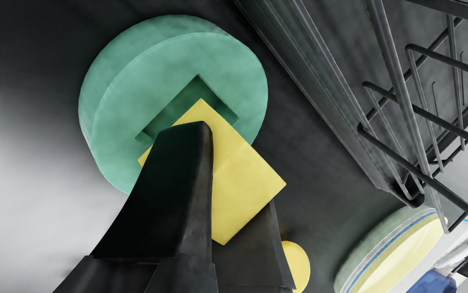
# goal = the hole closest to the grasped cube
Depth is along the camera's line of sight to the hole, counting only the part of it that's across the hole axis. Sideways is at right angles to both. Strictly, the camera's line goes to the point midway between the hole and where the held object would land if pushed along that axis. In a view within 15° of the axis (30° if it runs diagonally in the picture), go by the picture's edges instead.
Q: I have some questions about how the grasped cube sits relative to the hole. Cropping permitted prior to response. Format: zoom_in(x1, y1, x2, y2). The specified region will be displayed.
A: zoom_in(90, 40, 290, 240)
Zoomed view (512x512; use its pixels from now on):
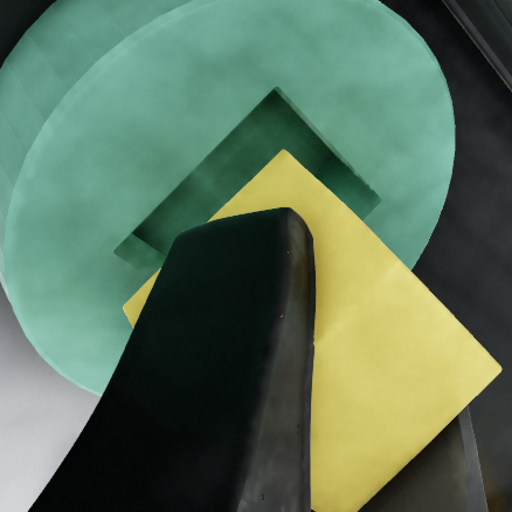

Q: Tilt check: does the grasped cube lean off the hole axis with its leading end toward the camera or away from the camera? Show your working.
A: If it were straight, the grasped cube would be seen about 46° from end-on
It's seen about 43° from end-on
Its tail end leans 46 - 43 = 3° toward the camera, so its leading end points away from the camera
So: away

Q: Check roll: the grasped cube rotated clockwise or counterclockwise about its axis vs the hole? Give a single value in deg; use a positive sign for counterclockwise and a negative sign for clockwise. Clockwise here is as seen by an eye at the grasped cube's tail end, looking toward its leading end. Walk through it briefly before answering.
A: Across its leading end, its midline runs from (190, 353) to (339, 205)
Matched to the hole, that would run from (192, 354) to (337, 203)
So it's rolled about 1° clockwise
So: -1

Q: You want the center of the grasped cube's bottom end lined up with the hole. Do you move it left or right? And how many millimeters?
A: 5.2 mm right

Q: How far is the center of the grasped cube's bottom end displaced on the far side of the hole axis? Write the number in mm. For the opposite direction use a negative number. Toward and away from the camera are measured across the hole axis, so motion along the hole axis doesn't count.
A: 3.4

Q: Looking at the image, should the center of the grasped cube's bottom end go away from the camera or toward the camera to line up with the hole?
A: toward

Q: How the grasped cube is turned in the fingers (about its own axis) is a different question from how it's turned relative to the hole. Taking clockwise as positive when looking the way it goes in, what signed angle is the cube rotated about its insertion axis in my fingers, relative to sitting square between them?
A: 4°

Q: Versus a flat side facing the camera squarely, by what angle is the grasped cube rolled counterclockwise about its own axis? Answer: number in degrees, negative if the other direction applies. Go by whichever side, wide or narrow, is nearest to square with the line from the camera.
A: 8
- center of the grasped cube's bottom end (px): (264, 279)
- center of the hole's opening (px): (259, 223)
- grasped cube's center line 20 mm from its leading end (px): (322, 349)
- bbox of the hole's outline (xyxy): [111, 84, 383, 338]
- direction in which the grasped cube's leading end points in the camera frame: [-0.51, -0.52, 0.68]
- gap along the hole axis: 7.5 mm
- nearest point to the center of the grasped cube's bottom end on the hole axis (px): (280, 248)
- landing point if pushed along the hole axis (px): (245, 254)
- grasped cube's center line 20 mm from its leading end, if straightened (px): (324, 354)
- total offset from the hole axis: 6.2 mm
